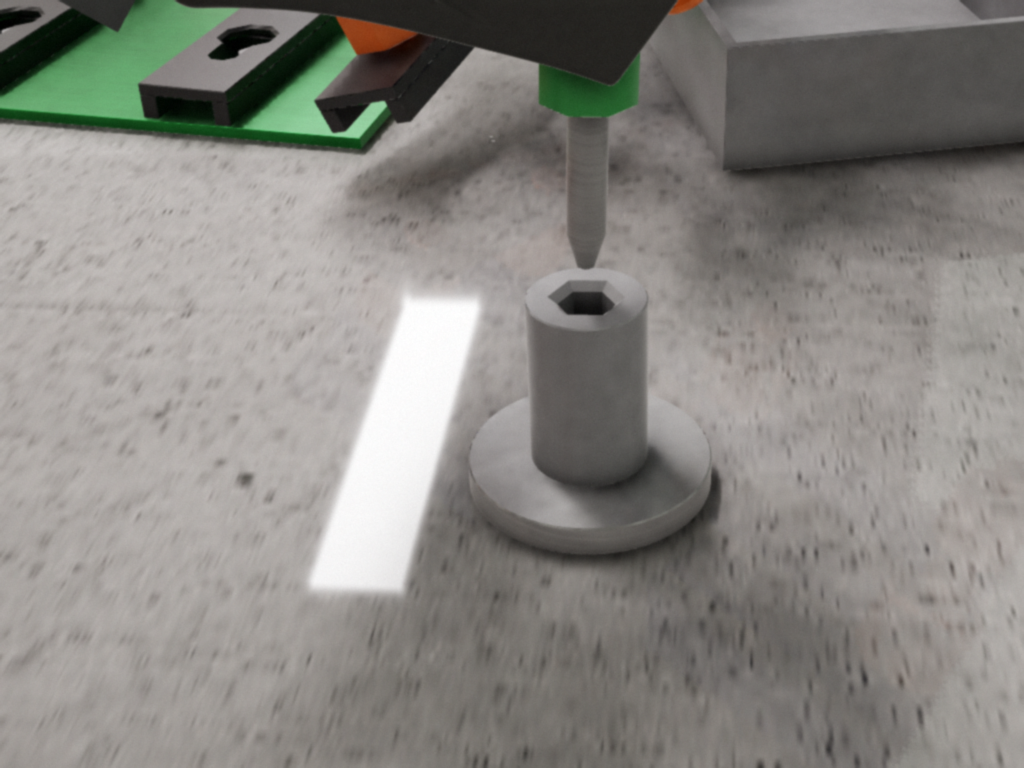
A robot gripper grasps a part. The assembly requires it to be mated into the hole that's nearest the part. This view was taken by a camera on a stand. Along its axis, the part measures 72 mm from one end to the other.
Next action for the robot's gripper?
It's lined up and straight, so slide it straight in.
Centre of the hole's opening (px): (585, 297)
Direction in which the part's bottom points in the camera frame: [0.01, 0.82, 0.58]
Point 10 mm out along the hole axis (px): (584, 247)
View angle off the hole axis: 59.5°
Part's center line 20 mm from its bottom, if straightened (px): (583, 161)
